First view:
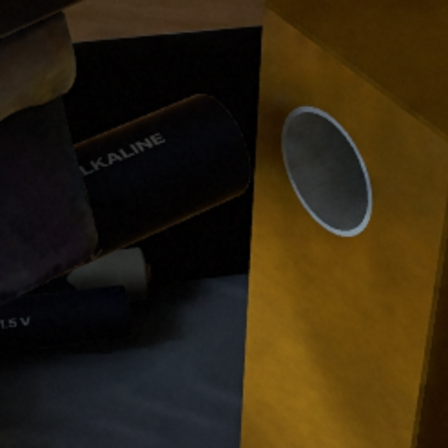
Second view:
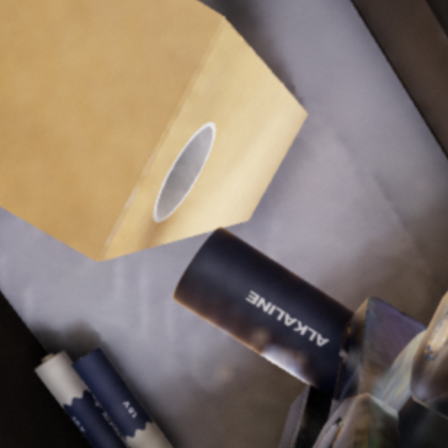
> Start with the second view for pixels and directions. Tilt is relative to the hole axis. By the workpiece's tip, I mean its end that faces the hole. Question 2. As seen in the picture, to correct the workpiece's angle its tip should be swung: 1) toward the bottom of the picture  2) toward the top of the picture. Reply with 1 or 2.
1

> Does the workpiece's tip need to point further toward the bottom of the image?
Yes

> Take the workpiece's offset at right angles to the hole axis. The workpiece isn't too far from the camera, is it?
Yes, it is.

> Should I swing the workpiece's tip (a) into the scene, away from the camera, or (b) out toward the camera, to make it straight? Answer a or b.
a

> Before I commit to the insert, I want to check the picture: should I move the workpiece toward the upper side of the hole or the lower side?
Move it toward the upper side in the picture.

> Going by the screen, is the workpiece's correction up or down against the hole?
The correction is up on the screen.
